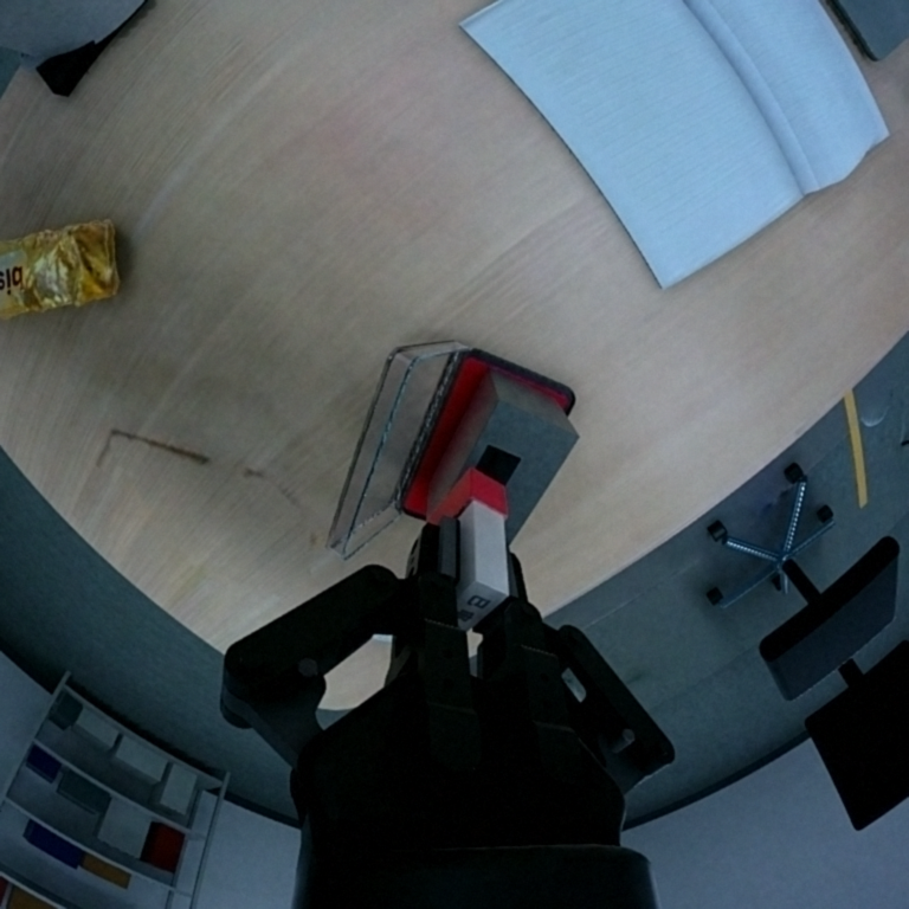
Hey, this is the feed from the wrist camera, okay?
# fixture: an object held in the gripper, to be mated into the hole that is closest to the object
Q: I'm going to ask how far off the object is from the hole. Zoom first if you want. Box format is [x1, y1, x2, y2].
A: [290, 360, 610, 680]
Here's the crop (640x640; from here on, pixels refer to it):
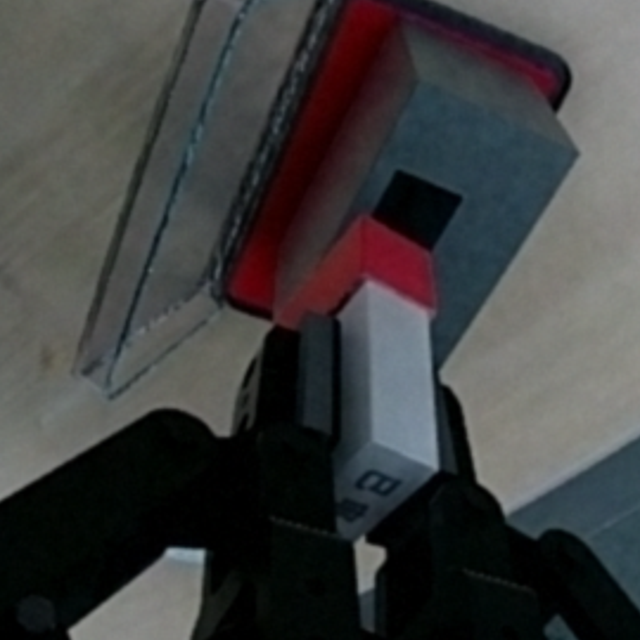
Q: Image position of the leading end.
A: (349, 288)
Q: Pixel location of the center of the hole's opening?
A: (397, 241)
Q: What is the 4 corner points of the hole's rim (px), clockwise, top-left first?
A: (397, 168), (464, 197), (397, 308), (332, 283)
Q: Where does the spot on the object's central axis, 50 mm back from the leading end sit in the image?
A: (348, 450)
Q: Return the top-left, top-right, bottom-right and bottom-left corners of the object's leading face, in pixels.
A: (362, 212), (430, 252), (337, 356), (272, 322)
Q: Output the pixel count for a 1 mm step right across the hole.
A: 3.8
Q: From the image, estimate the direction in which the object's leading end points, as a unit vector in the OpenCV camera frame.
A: [0.02, -0.50, 0.86]
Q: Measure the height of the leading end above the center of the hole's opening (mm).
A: 33.9 mm
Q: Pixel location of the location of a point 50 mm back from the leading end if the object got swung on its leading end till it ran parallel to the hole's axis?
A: (358, 439)
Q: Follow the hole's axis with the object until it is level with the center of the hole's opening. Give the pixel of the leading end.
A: (344, 217)
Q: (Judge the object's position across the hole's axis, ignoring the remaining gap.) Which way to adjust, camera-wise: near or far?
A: Far.
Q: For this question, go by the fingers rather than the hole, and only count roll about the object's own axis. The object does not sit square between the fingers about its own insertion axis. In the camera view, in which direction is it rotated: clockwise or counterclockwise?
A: Clockwise
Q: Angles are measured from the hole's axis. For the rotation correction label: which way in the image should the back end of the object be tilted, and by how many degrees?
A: Right, 2°
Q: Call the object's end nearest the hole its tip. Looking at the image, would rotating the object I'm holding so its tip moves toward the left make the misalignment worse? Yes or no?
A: No
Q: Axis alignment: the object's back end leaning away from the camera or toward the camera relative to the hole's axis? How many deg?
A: away, 3 deg
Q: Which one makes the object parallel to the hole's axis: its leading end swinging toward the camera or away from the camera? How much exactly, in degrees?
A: away, 3 deg
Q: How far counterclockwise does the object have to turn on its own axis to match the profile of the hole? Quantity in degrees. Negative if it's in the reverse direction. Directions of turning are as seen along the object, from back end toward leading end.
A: 8
